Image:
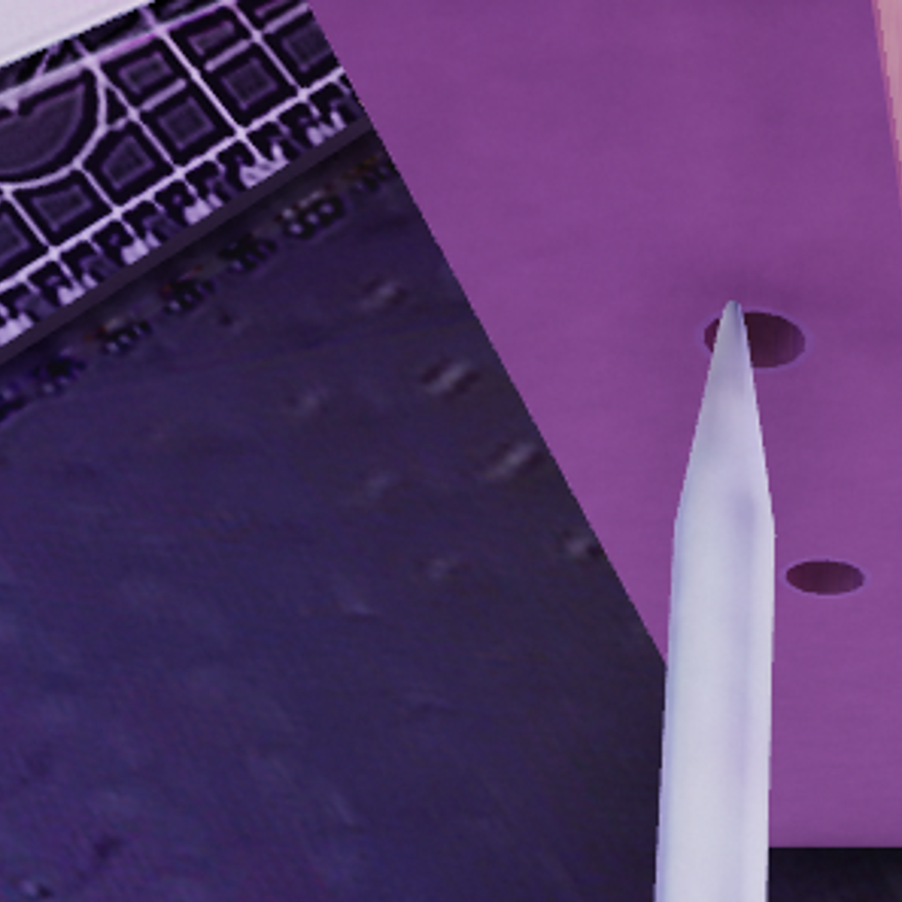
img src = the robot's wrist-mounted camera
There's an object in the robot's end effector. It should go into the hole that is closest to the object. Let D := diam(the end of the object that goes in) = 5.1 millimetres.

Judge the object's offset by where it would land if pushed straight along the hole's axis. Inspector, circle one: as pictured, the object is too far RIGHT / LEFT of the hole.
Left
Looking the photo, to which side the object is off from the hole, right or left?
Left
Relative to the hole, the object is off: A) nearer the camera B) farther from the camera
A
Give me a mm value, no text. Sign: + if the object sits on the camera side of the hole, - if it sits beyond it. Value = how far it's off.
7.1
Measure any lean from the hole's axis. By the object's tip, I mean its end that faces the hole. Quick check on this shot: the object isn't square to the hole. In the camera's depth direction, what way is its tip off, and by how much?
Away from the camera, 15°
